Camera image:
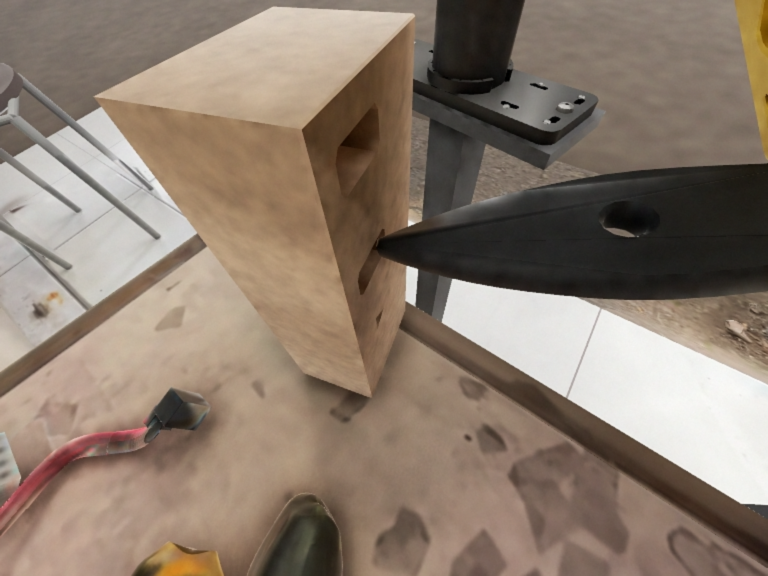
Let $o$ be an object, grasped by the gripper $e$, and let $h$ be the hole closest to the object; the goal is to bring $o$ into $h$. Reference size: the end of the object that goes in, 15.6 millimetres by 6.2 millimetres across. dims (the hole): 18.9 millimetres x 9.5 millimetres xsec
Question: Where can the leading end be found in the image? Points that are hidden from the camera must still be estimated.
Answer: (378, 247)
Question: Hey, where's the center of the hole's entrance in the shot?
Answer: (372, 261)
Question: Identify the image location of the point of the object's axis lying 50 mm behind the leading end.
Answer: (607, 233)
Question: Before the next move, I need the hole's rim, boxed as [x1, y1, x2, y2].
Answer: [356, 224, 385, 298]
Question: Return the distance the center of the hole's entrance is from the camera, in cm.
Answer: 8.0 cm
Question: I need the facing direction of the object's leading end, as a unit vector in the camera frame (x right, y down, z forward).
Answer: [-0.96, 0.02, 0.29]
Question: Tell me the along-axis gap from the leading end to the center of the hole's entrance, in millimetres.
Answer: 1 mm
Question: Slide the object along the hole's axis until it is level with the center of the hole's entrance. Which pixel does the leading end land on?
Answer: (373, 246)
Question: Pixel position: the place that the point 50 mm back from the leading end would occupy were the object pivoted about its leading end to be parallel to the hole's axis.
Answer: (592, 299)
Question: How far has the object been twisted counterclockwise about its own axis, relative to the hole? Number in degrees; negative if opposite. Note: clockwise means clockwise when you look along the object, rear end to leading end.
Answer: +4
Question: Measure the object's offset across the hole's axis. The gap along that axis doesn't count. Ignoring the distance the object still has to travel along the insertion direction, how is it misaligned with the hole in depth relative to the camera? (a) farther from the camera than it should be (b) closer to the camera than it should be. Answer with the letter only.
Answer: b
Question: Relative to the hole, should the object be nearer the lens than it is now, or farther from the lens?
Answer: Farther
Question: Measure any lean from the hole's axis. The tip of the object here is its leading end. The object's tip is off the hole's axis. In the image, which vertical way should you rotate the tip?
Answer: Up
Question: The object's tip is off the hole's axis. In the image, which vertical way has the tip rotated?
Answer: Down
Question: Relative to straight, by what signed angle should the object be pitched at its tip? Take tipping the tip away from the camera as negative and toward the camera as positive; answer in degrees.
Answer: +3°
